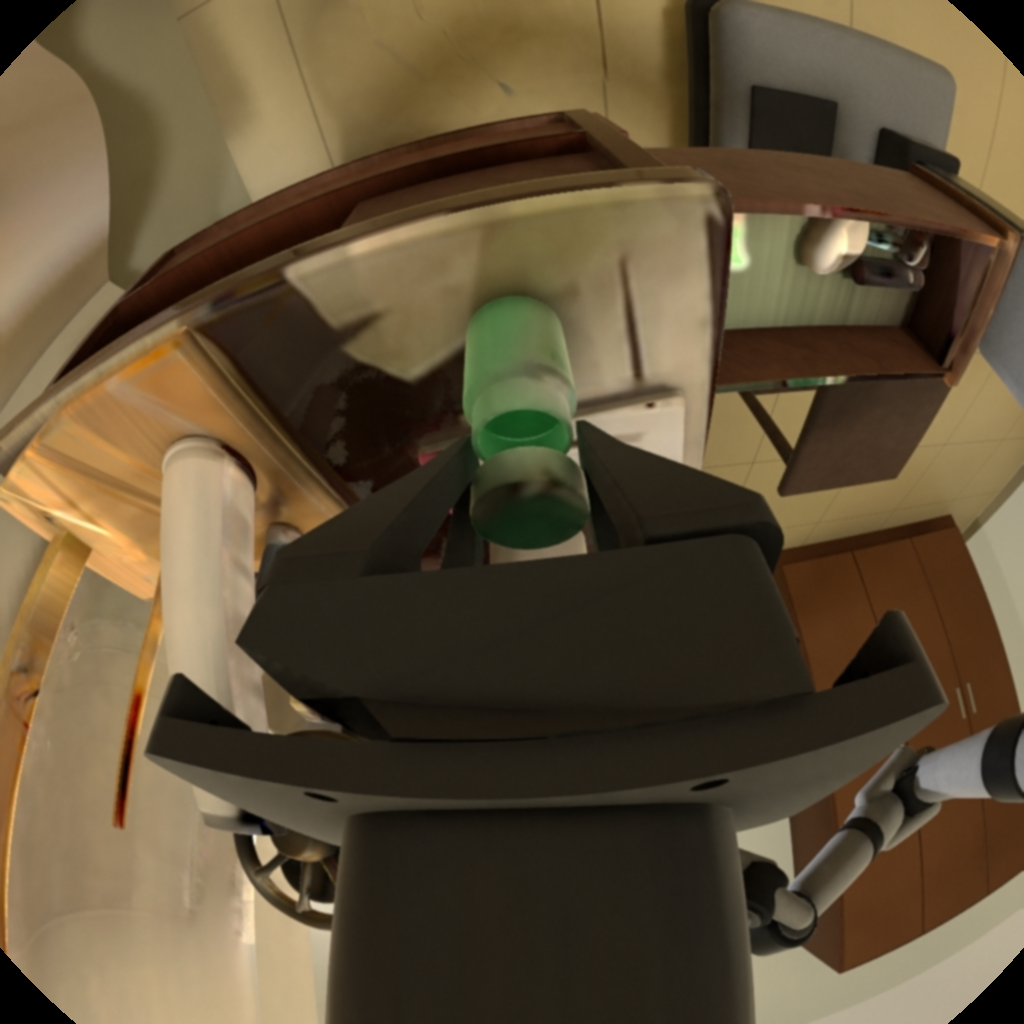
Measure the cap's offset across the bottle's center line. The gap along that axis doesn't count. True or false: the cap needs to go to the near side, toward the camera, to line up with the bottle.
True

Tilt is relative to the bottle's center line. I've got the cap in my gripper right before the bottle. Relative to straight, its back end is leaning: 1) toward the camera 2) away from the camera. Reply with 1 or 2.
1

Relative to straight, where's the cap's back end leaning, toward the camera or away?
It's leaning toward the camera.

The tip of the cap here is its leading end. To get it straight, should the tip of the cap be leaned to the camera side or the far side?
Lean it 3° to the camera side.
